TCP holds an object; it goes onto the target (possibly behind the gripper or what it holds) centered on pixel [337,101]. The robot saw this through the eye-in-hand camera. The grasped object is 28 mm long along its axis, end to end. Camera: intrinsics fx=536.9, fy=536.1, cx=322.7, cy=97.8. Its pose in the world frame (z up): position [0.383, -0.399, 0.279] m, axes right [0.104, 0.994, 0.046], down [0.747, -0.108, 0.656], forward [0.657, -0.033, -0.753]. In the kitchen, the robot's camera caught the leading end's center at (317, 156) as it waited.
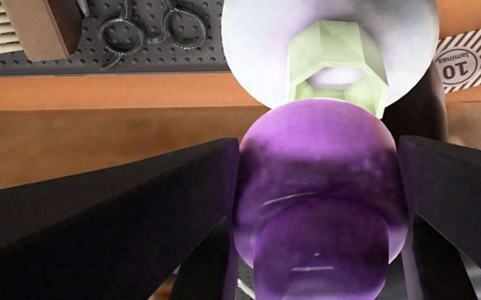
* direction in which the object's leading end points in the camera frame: [-0.04, -0.62, 0.78]

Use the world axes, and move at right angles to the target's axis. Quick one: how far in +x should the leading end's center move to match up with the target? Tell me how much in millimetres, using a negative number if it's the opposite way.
+5.7
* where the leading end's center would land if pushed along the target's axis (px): (313, 82)

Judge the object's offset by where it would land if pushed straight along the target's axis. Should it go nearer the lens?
No
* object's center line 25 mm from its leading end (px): (323, 282)

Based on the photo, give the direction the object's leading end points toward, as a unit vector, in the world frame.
[0.05, 0.00, -1.00]

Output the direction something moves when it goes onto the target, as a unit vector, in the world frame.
[0.00, 0.00, -1.00]

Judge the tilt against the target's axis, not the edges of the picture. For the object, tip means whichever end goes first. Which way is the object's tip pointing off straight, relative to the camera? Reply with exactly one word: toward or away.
away

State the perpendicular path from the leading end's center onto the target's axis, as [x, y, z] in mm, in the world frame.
[5.7, 4.4, 0.0]
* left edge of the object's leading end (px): (239, 161)
